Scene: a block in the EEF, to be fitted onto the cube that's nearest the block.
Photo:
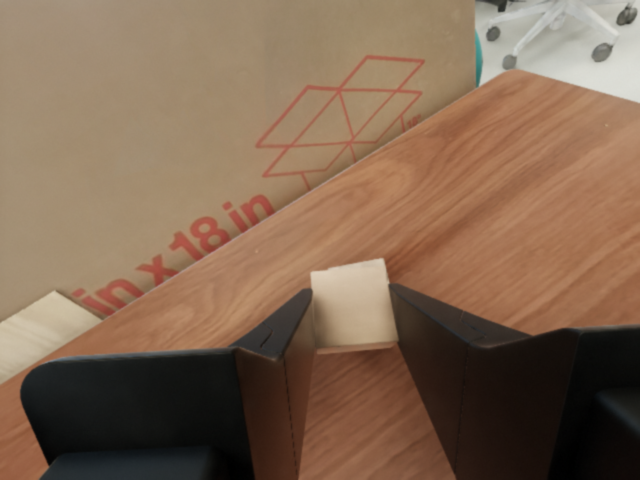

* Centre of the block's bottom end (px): [349, 314]
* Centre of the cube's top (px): [359, 288]
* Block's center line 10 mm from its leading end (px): [351, 308]
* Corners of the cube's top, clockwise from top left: [327, 267], [383, 256], [396, 313], [332, 323]
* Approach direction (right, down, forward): [0.26, 0.56, 0.79]
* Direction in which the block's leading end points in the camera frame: [0.03, 0.49, 0.87]
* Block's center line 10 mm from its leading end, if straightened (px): [344, 305]
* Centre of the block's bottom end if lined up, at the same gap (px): [355, 278]
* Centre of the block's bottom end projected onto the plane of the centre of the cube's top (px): [353, 323]
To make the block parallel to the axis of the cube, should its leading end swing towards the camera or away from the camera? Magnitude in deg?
10 degrees towards
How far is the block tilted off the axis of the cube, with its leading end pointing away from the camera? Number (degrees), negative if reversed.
10
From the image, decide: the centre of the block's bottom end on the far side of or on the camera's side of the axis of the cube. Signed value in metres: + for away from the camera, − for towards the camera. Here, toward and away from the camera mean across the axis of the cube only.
-0.0142
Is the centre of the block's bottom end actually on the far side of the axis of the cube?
No
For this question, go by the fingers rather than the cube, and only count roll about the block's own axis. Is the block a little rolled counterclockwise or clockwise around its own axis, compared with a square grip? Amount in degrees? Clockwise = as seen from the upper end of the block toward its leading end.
2 degrees counterclockwise
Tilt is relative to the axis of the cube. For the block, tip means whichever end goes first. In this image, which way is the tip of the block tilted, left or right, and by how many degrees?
Left, 11 degrees
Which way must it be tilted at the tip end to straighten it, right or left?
right
